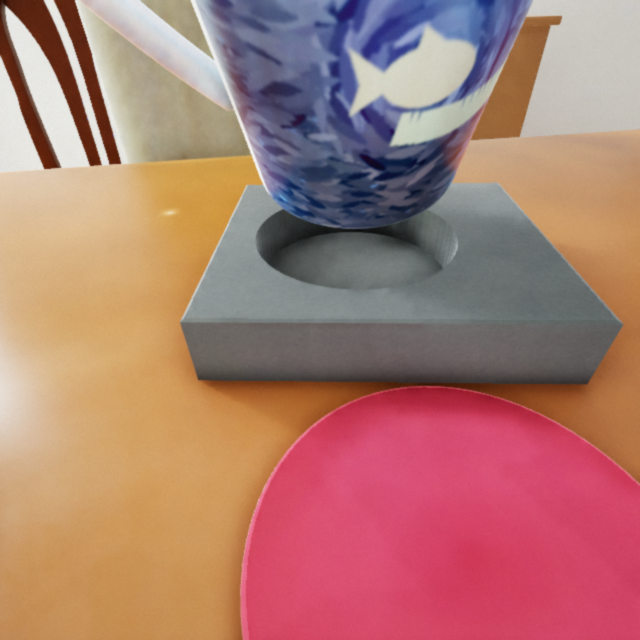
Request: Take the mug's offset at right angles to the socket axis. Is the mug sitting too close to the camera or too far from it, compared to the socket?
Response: Too far

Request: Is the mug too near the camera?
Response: No

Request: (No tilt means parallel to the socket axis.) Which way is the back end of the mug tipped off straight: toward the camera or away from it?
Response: The back end is tipped toward the camera.
